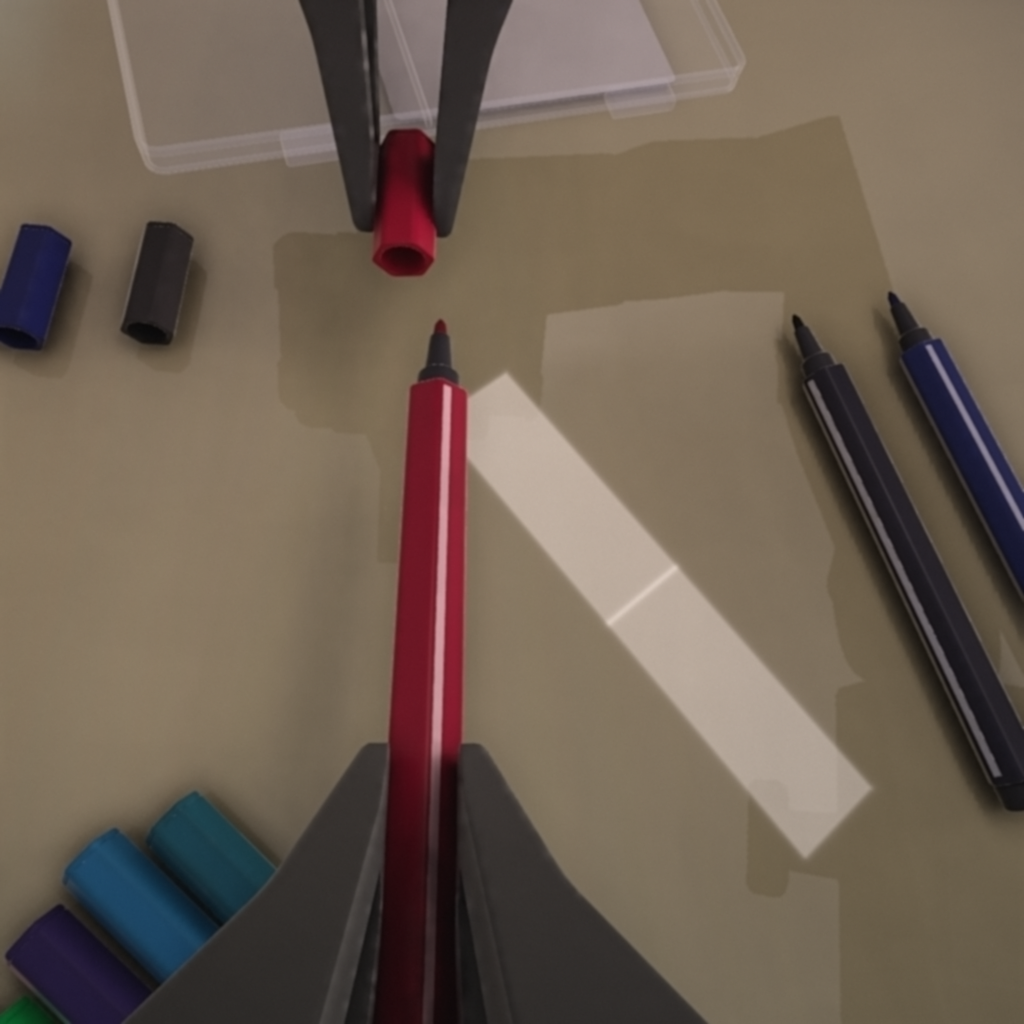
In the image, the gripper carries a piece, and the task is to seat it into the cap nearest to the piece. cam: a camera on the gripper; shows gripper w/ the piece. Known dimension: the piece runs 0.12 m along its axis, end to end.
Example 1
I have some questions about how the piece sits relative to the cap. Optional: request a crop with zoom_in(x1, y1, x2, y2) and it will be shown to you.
zoom_in(230, 160, 580, 510)
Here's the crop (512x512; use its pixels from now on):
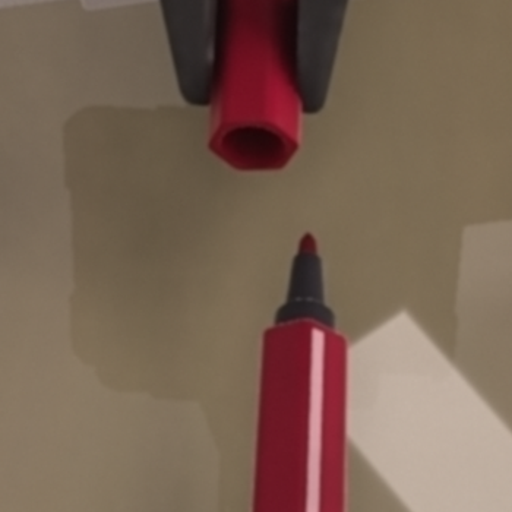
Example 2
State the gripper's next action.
Tilt the piece's rear end 10.4° away from the camera, pivoting on its leading end. Shift the piece 7.2 mm left. Then push it straight in.
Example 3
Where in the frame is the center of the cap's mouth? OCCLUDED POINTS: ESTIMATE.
(253, 147)
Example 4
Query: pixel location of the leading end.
(308, 232)
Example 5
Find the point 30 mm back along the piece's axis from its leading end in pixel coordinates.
(300, 436)
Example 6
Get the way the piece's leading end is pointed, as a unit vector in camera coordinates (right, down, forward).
[-0.02, -0.87, 0.49]
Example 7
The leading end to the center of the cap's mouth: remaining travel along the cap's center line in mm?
11.6 mm
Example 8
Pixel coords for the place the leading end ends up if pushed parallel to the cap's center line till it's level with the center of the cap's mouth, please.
(310, 152)
